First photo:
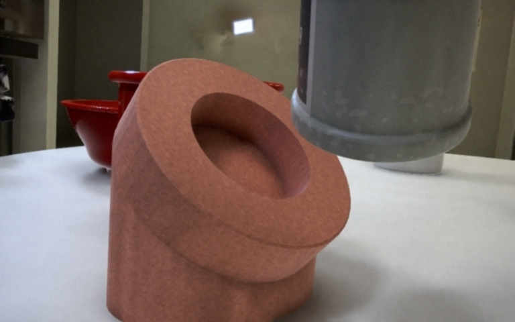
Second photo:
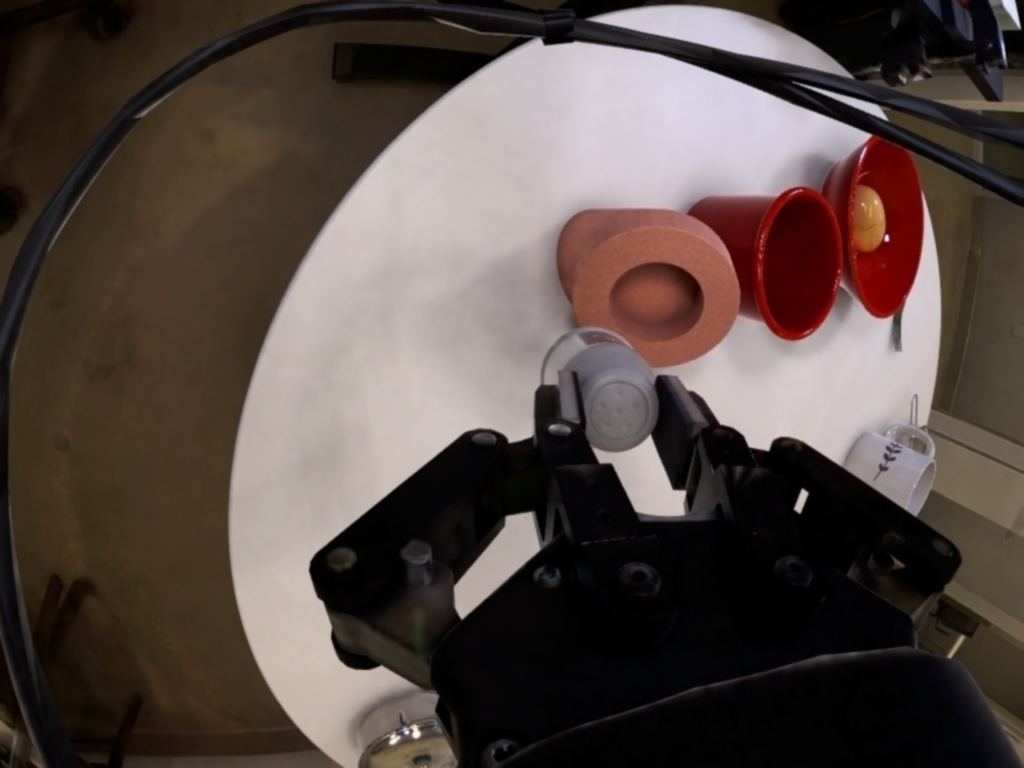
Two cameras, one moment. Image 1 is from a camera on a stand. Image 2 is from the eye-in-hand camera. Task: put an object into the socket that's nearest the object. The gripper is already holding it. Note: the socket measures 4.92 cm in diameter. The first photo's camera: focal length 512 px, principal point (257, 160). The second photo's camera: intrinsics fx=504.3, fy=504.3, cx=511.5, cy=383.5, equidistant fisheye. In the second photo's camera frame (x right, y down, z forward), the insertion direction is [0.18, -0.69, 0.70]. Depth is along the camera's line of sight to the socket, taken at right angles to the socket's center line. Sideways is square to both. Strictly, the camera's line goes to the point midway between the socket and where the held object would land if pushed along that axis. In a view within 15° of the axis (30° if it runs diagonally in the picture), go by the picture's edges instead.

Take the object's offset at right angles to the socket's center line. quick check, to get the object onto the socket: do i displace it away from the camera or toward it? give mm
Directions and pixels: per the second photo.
toward the camera, 8.6 mm
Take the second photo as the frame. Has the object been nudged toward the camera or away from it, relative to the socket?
Away from it
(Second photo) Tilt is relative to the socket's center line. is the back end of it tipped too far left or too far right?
right
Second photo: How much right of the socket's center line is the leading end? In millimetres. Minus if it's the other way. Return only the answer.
-31.3
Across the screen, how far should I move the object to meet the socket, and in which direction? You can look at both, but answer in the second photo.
31.3 mm to the right
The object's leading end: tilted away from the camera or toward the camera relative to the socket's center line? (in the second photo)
away
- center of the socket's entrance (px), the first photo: (253, 142)
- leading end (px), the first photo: (377, 118)
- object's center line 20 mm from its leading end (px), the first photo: (383, 45)
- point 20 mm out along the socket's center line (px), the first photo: (284, 102)
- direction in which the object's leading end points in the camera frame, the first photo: [0.05, 0.84, 0.54]
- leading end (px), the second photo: (590, 376)
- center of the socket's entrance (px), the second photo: (656, 304)
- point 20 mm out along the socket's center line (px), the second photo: (658, 327)
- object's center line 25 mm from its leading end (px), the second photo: (597, 386)
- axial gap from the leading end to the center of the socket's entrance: 46.3 mm
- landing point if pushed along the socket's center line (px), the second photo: (596, 316)
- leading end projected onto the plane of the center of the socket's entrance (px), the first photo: (281, 217)
